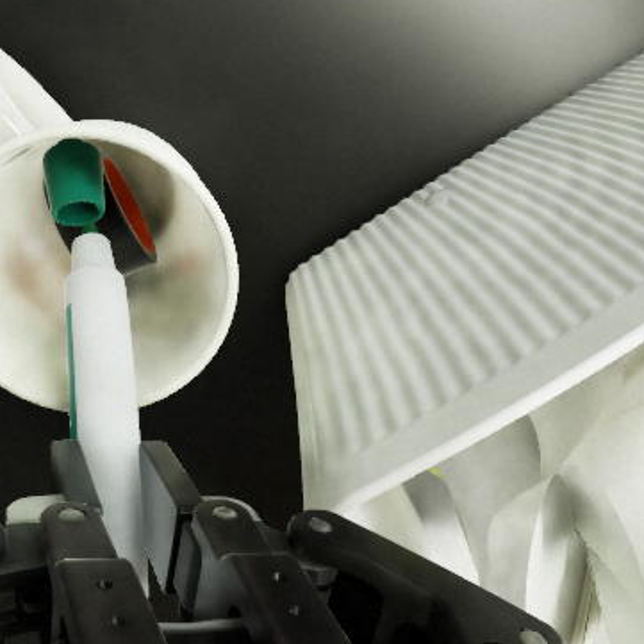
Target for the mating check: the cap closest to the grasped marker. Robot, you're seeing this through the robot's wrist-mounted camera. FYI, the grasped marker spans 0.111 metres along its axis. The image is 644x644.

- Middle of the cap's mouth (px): [78, 213]
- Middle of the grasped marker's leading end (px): [89, 225]
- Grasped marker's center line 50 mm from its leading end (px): [100, 370]
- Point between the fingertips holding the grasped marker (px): [106, 478]
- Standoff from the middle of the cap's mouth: 6.7 mm
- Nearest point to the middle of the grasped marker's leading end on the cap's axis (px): [79, 231]
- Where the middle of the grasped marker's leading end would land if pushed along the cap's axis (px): [87, 207]
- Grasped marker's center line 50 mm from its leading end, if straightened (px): [100, 379]
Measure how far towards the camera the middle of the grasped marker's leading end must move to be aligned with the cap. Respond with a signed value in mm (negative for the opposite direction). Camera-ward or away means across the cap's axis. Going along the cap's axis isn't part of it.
-3.3
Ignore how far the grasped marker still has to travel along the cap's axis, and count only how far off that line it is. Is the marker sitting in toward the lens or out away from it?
in
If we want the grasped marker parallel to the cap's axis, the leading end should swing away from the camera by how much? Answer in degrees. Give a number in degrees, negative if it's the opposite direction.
-7
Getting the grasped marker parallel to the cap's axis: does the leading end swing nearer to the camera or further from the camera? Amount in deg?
Nearer, 7°
